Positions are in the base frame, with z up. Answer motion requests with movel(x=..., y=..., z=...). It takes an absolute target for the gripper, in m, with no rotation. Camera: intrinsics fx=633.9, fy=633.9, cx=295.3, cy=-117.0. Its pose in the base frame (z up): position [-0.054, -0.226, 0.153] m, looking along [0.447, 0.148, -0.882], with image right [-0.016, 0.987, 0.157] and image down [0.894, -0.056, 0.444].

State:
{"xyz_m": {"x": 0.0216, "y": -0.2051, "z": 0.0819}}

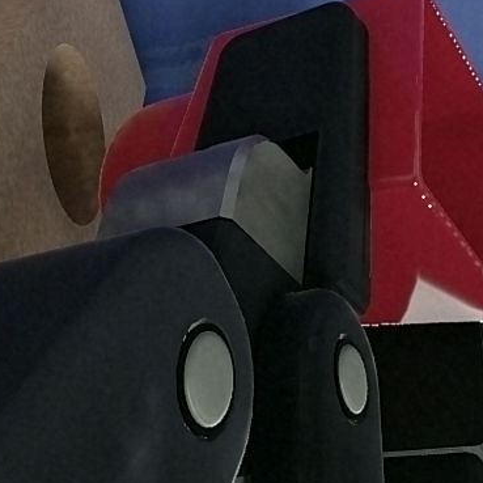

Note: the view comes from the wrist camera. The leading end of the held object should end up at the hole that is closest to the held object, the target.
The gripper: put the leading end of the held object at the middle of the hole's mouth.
movel(x=0.0197, y=-0.2177, z=0.0692)
